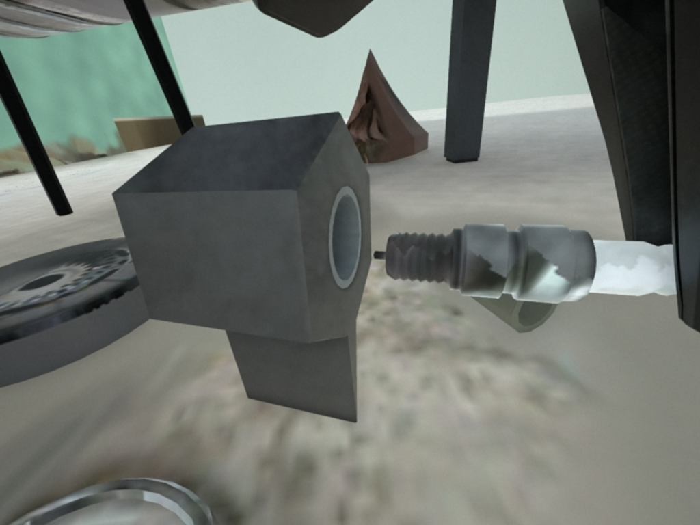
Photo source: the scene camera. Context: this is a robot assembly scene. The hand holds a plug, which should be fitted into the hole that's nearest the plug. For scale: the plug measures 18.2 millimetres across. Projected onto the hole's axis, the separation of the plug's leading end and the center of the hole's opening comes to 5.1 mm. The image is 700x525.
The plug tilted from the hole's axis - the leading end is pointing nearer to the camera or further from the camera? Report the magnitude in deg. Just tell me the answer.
0°
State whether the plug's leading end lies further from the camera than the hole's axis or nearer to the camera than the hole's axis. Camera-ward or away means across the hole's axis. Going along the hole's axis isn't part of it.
further
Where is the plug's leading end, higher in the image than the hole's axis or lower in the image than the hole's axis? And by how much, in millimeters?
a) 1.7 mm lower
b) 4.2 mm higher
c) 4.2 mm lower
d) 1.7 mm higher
c
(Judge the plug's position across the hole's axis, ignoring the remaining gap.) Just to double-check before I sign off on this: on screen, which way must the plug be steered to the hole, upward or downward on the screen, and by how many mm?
Upward, 4.2 mm
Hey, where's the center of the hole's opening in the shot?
(347, 238)
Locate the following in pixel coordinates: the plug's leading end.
(373, 254)
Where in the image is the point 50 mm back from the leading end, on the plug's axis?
(585, 266)
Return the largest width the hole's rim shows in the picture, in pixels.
86 px
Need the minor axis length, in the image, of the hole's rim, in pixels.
27 px
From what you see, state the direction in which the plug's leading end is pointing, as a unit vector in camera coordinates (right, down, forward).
[-0.95, -0.06, 0.30]
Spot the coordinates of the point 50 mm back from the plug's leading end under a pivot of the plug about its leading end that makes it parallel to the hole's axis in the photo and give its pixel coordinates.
(585, 265)
